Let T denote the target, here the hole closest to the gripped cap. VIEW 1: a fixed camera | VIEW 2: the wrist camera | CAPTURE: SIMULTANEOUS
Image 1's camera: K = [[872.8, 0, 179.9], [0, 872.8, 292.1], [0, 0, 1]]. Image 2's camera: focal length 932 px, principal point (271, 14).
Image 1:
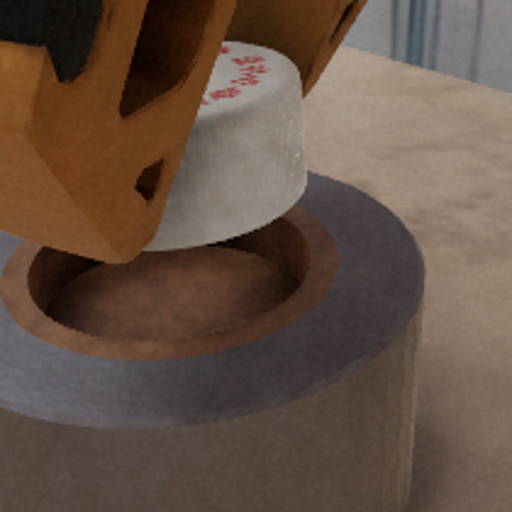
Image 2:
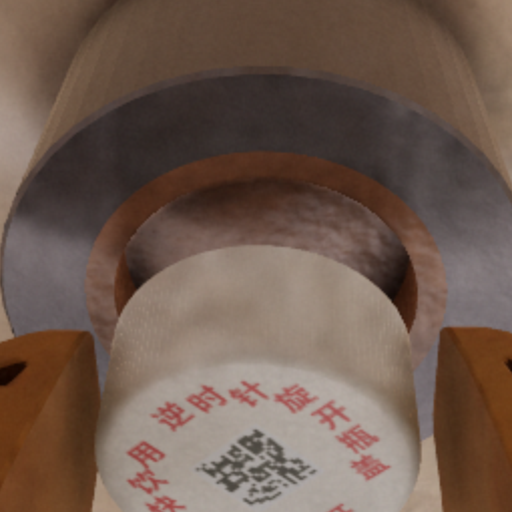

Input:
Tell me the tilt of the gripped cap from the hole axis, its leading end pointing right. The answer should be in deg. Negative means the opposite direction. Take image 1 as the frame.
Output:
1
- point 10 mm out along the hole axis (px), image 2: (263, 371)
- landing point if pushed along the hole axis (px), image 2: (263, 290)
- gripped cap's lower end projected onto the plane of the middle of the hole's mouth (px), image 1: (180, 260)
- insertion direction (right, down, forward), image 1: [0.09, 0.84, 0.53]
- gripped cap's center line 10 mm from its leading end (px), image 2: (258, 442)
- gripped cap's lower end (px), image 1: (172, 187)
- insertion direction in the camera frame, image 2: [0.02, -0.44, 0.90]
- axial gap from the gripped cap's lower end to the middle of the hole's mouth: 10 mm
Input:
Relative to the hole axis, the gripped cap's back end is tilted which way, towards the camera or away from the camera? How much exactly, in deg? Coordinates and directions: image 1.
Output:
away, 1°
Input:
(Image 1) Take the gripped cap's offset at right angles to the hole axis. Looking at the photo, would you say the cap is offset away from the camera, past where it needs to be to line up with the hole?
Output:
No
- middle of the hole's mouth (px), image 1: (168, 259)
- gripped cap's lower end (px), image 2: (261, 357)
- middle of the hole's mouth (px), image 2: (265, 301)
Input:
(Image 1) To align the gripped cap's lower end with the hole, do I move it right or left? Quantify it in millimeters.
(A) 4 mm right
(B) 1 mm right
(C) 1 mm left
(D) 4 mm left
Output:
C
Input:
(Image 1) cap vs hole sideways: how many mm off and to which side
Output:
1 mm, right
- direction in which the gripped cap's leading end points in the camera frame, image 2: [0.03, -0.47, 0.88]
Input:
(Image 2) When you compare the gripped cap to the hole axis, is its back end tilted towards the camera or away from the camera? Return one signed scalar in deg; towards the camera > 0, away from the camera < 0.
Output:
-2
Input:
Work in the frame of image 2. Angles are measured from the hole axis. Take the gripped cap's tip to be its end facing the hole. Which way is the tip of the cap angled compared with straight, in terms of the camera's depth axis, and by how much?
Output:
Toward the camera, 2°
